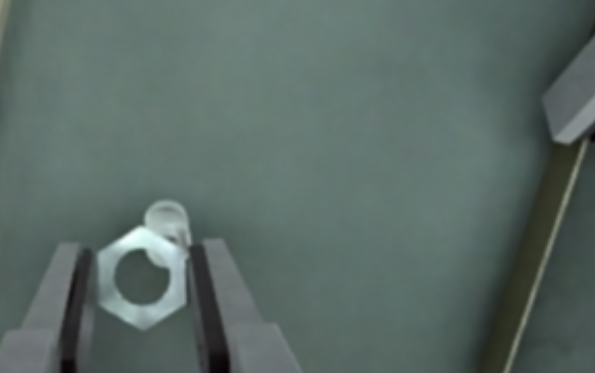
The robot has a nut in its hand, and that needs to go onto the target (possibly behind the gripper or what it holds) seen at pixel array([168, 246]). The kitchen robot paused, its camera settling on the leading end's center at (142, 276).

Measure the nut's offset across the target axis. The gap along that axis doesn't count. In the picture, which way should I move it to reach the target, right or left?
right

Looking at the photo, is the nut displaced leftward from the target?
Yes

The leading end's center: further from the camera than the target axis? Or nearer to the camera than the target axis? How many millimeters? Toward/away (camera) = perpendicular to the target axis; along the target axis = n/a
Nearer, 5.6 mm

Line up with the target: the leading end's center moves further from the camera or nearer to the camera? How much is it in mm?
Further, 5.6 mm

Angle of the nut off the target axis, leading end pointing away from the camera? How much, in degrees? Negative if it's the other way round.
19
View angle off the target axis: 22 degrees
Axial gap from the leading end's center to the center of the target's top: 28.5 mm
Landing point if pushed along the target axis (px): (141, 225)
